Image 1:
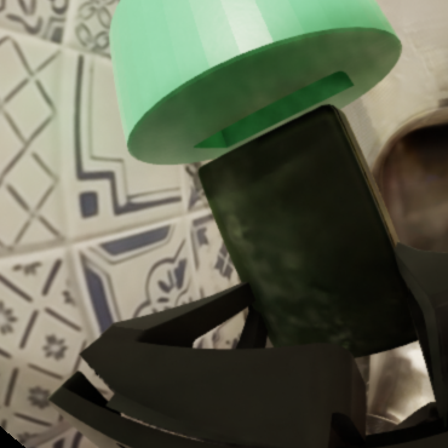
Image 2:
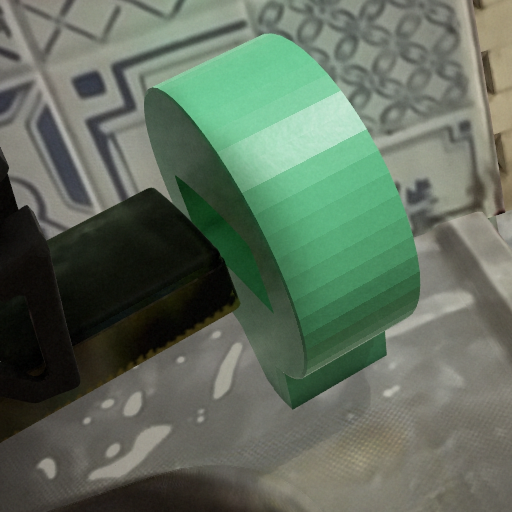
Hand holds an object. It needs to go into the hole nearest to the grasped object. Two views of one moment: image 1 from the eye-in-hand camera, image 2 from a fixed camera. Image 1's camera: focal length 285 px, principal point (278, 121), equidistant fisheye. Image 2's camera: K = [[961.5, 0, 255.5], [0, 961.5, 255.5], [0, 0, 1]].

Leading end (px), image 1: (265, 137)
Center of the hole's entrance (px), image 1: (272, 115)
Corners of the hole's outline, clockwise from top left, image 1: (186, 148), (341, 67), (354, 85), (227, 147)
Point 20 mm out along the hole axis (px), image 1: (289, 158)
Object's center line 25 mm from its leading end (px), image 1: (287, 191)
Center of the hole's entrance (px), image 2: (219, 237)
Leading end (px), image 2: (195, 239)
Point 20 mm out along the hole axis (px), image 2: (173, 261)
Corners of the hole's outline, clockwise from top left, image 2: (171, 168), (248, 242), (274, 314), (196, 233)
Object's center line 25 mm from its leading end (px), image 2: (138, 269)
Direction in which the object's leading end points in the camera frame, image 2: [0.85, -0.47, 0.24]
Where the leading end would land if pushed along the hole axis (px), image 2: (212, 230)
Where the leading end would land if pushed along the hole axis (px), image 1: (259, 122)
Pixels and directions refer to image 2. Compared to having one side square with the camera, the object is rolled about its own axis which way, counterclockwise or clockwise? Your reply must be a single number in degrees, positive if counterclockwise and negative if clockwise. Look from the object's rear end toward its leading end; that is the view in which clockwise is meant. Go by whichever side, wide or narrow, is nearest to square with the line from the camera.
-32
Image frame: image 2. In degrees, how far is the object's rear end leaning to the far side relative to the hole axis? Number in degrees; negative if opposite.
-1
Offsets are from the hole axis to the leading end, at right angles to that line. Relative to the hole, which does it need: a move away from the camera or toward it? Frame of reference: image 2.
toward
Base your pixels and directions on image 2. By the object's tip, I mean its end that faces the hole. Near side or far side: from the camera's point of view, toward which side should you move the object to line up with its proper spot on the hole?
Near side
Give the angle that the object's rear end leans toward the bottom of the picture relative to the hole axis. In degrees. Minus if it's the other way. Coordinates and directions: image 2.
1
